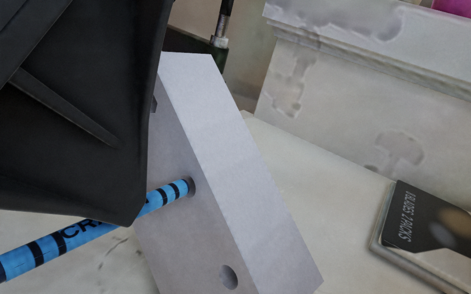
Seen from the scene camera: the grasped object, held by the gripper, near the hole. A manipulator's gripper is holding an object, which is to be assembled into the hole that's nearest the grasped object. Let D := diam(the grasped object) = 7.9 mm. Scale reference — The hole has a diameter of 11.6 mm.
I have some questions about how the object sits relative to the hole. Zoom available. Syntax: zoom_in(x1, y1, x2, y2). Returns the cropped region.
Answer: zoom_in(120, 130, 220, 230)
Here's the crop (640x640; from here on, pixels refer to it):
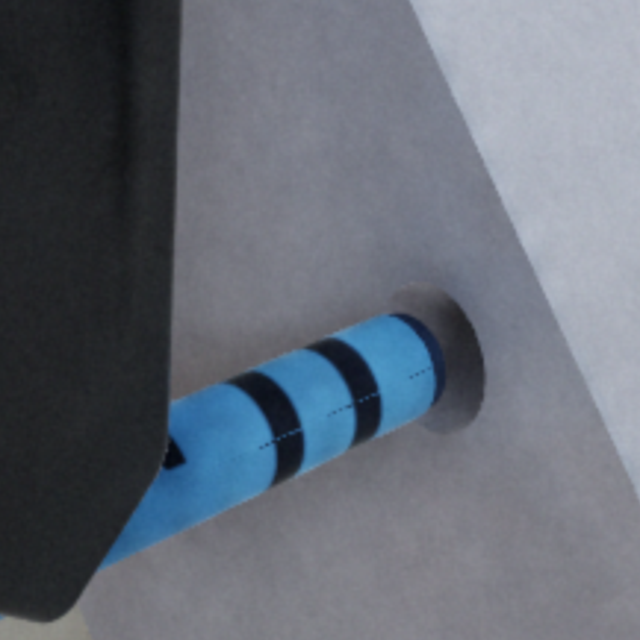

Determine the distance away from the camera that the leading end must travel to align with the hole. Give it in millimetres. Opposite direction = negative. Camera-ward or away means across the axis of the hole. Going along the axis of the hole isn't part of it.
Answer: +0.4

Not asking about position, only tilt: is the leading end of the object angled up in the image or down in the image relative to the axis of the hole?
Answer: Up

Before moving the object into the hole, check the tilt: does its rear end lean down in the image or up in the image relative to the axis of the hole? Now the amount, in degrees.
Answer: Down, 4°

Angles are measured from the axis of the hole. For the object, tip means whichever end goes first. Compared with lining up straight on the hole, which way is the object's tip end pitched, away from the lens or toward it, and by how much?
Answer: Away from the lens, 2°

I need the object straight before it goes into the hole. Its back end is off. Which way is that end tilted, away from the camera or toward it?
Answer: Toward the camera.

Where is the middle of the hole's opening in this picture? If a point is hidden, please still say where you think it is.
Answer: [431, 358]

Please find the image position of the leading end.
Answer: [413, 359]

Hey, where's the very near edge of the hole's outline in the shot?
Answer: [479, 342]

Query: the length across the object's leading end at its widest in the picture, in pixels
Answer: 102 px

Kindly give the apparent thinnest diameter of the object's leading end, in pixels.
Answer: 66 px

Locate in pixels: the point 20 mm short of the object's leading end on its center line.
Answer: [192, 458]

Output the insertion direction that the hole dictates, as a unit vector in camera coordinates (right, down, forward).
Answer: [0.65, -0.17, 0.74]

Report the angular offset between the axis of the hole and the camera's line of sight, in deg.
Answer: 52°

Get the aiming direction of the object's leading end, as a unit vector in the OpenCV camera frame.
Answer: [0.59, -0.23, 0.77]

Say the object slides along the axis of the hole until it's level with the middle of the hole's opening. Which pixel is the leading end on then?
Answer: [433, 352]
